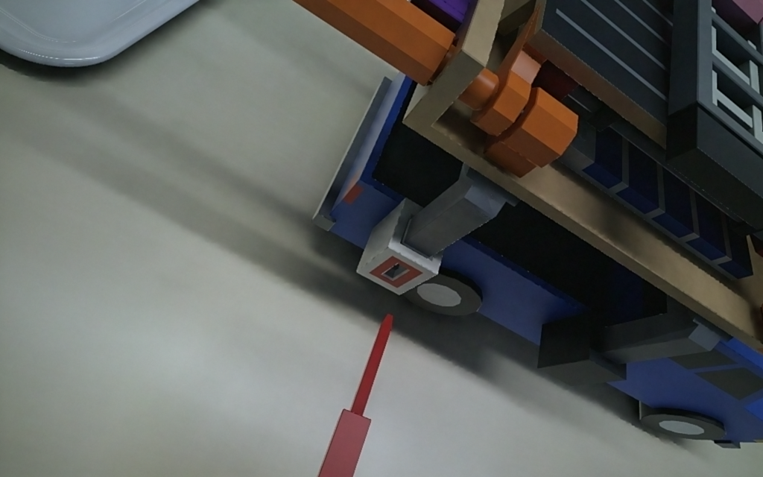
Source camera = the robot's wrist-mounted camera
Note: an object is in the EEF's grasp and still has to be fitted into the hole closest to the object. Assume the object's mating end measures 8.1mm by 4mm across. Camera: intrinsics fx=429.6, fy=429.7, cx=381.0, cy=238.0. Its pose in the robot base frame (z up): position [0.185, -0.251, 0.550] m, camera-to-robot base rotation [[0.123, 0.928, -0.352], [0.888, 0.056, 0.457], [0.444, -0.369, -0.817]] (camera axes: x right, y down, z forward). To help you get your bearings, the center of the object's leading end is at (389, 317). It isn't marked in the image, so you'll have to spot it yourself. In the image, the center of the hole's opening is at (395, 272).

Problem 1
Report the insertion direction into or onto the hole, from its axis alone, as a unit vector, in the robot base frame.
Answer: [-0.88, 0.48, 0.00]
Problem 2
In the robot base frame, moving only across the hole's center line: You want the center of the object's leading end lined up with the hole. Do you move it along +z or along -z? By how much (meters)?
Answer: -z, 0.0036 m
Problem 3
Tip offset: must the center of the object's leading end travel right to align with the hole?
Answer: no
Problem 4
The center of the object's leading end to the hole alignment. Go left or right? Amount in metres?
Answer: left, 0.0034 m
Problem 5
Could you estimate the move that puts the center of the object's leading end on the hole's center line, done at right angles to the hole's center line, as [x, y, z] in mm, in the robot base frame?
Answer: [-1.1, -2.0, -3.6]
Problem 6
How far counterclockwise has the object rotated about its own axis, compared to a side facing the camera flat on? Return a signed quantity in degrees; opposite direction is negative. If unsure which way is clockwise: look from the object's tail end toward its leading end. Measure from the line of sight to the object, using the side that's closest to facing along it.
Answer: -2.9
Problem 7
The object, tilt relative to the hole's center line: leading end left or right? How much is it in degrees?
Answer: right, 0.4°
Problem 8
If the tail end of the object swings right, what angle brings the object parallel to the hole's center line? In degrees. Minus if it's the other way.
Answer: 0.4
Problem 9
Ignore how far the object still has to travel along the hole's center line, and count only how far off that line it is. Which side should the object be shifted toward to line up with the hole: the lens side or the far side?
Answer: the far side
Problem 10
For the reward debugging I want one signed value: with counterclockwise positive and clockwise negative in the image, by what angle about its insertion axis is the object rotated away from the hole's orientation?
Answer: 18.0°
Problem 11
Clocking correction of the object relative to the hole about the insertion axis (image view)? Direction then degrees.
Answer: CW 18.0 deg
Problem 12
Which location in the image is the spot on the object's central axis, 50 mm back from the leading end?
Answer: (337, 463)
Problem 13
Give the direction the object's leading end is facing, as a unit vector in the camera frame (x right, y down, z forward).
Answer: [0.32, -0.80, 0.51]
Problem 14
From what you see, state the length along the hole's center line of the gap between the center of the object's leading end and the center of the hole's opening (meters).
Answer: 0.0196 m
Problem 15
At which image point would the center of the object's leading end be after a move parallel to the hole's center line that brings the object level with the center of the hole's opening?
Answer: (404, 272)
